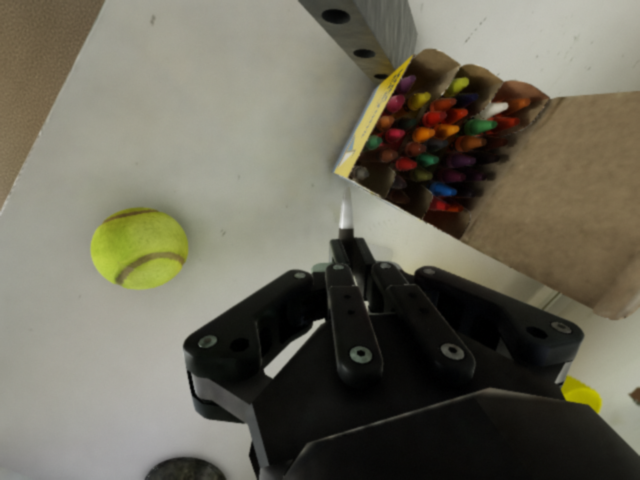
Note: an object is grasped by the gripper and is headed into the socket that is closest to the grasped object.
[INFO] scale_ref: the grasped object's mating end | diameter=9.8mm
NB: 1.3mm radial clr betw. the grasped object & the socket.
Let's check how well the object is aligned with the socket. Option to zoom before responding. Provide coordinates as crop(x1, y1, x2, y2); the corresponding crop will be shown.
crop(230, 30, 510, 310)
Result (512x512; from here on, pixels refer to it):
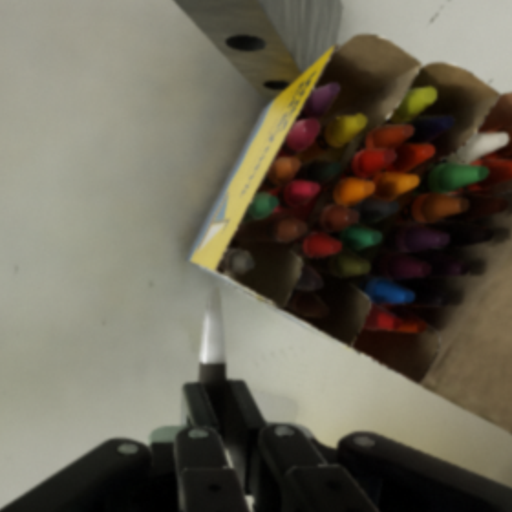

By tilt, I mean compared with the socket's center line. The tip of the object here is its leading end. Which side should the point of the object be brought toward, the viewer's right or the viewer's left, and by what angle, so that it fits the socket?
The viewer's right, 7°

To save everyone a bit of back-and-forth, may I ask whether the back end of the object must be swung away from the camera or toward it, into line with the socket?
Away

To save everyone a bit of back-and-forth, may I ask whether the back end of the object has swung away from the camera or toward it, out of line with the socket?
Toward

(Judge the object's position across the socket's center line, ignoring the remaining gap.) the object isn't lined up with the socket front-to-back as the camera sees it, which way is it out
forward, toward the camera

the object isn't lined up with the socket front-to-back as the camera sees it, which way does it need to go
back, away from the camera

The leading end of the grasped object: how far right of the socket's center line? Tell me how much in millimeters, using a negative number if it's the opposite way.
0
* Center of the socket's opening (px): [245, 43]
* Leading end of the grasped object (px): [214, 287]
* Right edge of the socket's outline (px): [266, 45]
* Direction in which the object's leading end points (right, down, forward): [0.00, -0.99, -0.14]
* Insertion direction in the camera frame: [0.11, -0.96, -0.26]
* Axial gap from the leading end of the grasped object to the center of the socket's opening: 72 mm
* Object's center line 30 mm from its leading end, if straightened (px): [202, 375]
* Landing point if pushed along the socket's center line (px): [246, 36]
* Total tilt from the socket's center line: 9°
